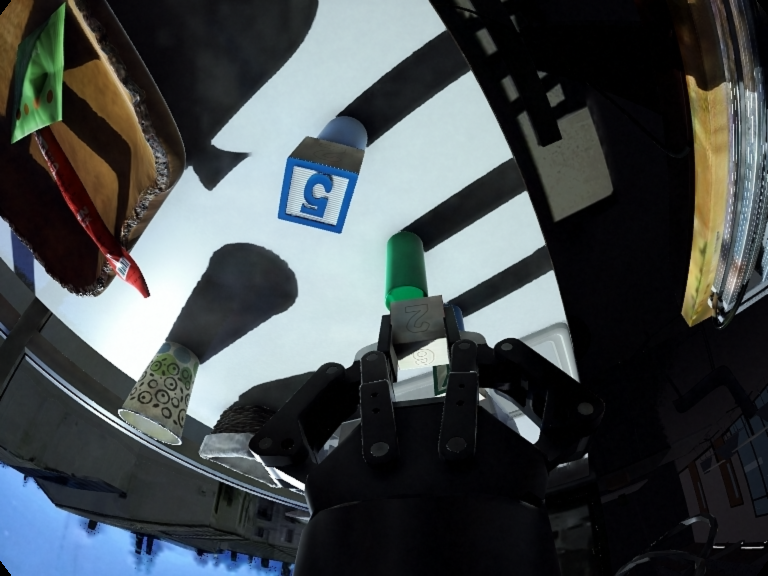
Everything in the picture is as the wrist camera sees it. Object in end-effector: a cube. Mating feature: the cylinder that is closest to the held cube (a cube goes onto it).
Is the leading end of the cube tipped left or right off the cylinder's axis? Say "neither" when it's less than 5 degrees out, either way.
neither

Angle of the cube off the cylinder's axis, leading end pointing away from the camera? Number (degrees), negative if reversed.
-5

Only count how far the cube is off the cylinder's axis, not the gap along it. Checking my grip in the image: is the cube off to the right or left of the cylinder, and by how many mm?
Right, 7.0 mm

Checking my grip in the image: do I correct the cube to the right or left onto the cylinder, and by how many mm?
Left, 7.0 mm

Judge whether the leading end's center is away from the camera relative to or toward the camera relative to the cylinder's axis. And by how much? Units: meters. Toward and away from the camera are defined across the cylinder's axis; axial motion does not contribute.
Toward, 0.0029 m

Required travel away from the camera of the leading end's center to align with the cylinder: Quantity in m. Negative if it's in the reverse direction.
0.0029

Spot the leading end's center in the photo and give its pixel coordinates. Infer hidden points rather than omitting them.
(418, 312)

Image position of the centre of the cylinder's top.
(406, 302)

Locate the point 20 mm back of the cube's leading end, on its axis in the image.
(421, 340)

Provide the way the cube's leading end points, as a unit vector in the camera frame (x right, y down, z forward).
[-0.01, -0.73, 0.68]

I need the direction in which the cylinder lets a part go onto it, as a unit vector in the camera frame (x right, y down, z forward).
[0.03, -0.67, 0.74]

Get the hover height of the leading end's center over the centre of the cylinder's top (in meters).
0.0124 m

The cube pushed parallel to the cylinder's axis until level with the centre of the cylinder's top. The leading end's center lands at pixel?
(417, 298)

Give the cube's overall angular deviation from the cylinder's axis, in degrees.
5 degrees
